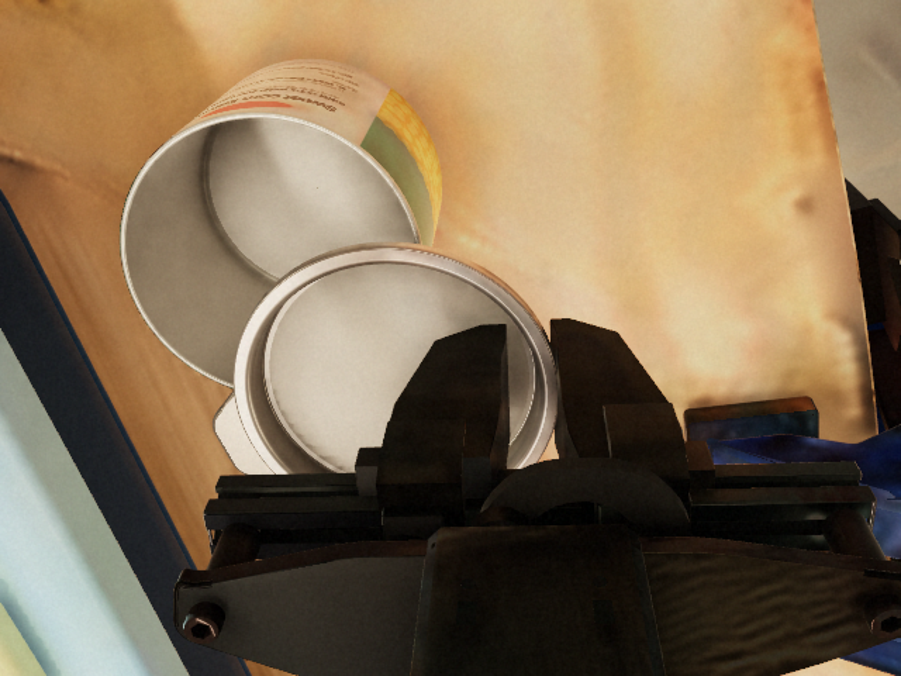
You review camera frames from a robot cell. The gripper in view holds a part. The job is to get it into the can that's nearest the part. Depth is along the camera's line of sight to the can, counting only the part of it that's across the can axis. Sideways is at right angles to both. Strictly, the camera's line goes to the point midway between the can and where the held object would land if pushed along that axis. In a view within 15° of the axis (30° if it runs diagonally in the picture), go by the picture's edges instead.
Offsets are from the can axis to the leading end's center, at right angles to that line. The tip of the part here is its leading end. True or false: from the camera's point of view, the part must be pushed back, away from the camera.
False

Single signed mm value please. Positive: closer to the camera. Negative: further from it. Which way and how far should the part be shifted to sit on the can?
9.4

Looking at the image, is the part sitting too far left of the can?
No

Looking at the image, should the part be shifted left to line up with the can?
Yes

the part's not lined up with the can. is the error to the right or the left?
to the right

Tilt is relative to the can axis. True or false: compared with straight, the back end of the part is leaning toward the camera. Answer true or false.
false

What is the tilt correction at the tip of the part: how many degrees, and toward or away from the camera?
2° away from the camera
